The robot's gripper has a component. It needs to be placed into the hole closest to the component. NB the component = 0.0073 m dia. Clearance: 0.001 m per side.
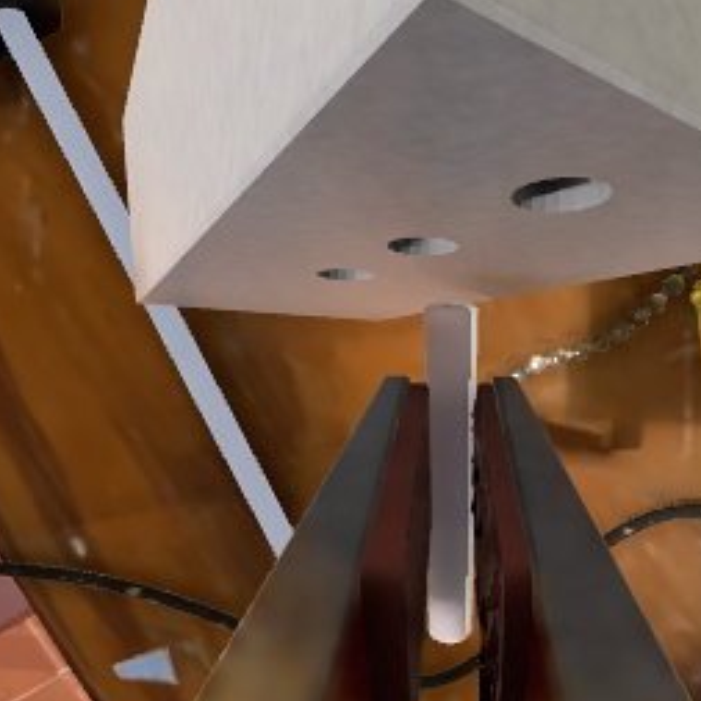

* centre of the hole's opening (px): (423, 246)
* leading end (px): (450, 305)
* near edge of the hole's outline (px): (421, 237)
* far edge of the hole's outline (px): (423, 255)
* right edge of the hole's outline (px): (459, 247)
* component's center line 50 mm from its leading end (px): (450, 613)
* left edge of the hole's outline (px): (386, 246)
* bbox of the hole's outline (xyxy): [387, 237, 458, 255]
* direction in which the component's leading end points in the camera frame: [0.00, -0.95, -0.32]
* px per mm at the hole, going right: 7.8
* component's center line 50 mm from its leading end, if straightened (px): (450, 652)
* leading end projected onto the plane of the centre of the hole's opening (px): (450, 252)
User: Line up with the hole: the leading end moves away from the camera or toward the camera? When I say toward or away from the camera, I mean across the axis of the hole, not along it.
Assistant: toward
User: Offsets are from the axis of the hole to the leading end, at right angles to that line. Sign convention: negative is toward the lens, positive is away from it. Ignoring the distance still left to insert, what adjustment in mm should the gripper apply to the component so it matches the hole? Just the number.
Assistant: -3
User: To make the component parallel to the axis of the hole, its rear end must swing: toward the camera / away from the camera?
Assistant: toward
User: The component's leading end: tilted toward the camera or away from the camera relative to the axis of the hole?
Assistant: toward
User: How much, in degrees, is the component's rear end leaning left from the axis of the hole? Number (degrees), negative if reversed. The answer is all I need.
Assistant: 0
